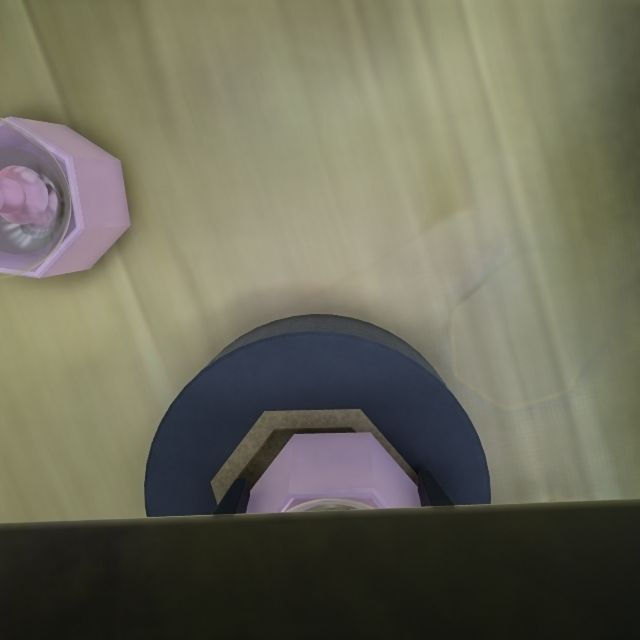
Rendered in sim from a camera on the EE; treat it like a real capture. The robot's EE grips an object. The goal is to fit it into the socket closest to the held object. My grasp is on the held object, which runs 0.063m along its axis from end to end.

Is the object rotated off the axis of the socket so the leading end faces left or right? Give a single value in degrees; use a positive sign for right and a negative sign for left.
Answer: -1
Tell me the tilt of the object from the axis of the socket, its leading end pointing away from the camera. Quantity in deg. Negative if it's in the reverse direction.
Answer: 1
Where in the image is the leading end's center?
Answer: (334, 505)
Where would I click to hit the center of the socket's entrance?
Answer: (315, 502)
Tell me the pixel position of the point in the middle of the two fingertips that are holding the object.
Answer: (333, 487)
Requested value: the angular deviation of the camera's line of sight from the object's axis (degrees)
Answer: 28°
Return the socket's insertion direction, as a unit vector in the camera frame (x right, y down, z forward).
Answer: [0.03, -0.16, 0.99]
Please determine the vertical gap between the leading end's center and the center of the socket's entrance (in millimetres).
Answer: 1.0 mm
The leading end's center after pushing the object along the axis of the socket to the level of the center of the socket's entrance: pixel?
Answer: (334, 504)
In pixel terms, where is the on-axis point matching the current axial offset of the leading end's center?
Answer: (315, 504)
